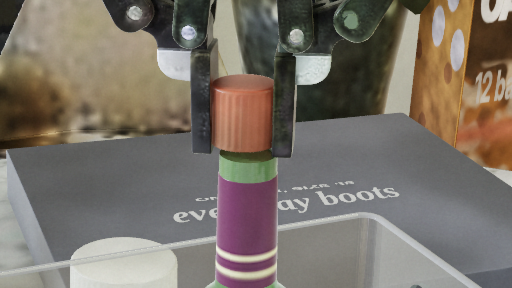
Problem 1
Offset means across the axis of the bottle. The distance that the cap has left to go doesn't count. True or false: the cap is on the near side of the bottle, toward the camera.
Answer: False

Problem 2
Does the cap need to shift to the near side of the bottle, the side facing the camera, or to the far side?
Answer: near

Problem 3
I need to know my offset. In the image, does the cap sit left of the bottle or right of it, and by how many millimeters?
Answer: Left of it, 1.8 mm

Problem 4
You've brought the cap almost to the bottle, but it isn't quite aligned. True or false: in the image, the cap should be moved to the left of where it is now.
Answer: False

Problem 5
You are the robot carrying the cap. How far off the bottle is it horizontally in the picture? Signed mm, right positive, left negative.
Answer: -1.8 mm
